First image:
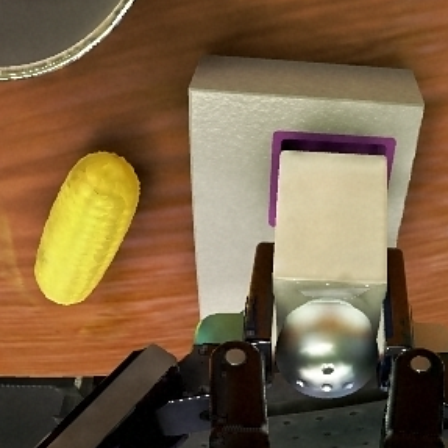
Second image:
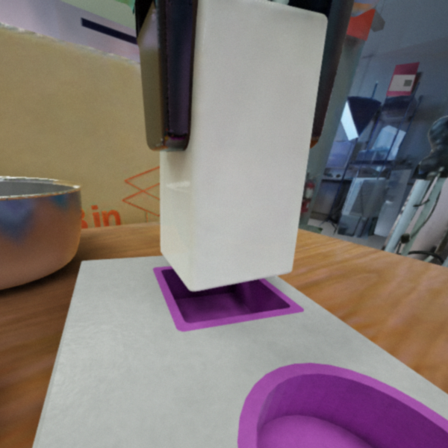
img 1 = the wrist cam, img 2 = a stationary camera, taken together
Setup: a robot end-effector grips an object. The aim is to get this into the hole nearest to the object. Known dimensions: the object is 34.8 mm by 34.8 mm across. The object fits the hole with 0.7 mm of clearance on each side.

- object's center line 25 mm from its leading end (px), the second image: (223, 184)
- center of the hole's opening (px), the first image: (329, 184)
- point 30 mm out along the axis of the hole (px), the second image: (230, 199)

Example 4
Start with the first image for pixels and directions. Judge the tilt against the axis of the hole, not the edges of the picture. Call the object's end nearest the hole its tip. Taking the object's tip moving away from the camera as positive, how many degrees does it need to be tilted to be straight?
-2°

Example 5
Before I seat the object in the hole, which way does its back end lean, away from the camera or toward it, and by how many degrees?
Toward the camera, by 2 degrees.
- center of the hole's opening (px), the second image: (218, 286)

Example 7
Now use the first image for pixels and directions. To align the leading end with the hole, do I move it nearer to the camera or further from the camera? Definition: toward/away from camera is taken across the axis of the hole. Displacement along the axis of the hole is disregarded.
further
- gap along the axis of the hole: 8.9 mm
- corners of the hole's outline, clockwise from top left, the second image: (160, 269), (238, 263), (292, 307), (185, 323)
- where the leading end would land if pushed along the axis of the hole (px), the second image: (216, 283)
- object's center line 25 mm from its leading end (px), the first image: (329, 243)

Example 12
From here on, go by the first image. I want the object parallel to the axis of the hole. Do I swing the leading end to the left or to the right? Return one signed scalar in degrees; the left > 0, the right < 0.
3

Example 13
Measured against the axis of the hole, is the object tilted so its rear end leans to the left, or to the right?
left
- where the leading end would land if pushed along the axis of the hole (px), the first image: (330, 179)

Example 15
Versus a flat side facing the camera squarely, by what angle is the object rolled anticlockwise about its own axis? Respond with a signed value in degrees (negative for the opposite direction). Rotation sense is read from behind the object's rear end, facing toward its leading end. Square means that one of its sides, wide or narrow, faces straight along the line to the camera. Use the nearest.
-1
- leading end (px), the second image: (218, 261)
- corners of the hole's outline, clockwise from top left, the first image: (281, 138), (387, 144), (373, 225), (276, 220)
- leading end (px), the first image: (331, 195)

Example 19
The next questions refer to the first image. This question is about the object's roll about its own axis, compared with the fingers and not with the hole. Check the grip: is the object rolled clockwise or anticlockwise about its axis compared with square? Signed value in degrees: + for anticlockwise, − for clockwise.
0
